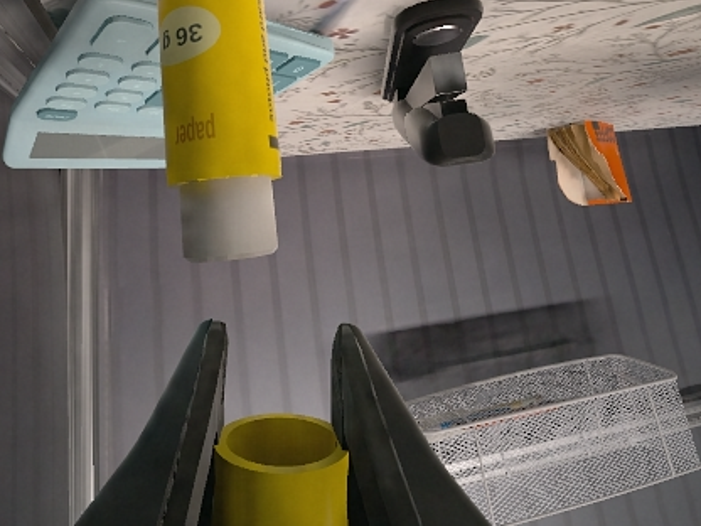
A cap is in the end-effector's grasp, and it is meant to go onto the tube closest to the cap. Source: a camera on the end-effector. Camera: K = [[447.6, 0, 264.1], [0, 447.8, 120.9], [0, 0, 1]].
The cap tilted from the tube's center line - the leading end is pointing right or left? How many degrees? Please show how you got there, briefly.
Leading end at (281, 439)
10 mm back along its center line: (282, 501)
If it were straight, that would be at (287, 499)
The difference has a component of 5.6 px left
At about 5.41 px/mm, that's 5.6 / 5.41 = 1.0 mm
Its tail end leans asin(1.0 / 10) = 6° that way, so its leading end points right
=> 6 degrees right
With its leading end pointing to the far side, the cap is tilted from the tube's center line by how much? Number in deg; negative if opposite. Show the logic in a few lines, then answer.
Leading end at (281, 439)
10 mm back along its center line: (282, 501)
If it were straight, that would be at (287, 499)
The difference has a component of 1.1 px to the near side
At about 3.33 px/mm, that's 1.1 / 3.33 = 0.3 mm
Its tail end leans asin(0.3 / 10) = 2° that way, so its leading end points to the far side
=> 2
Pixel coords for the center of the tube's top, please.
(231, 256)
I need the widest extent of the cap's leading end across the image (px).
137
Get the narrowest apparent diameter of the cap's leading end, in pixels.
60
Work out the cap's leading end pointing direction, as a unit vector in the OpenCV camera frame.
[0.00, -0.97, 0.25]
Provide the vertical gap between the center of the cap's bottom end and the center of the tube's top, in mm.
34.2
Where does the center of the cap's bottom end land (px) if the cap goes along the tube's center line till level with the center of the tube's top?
(263, 253)
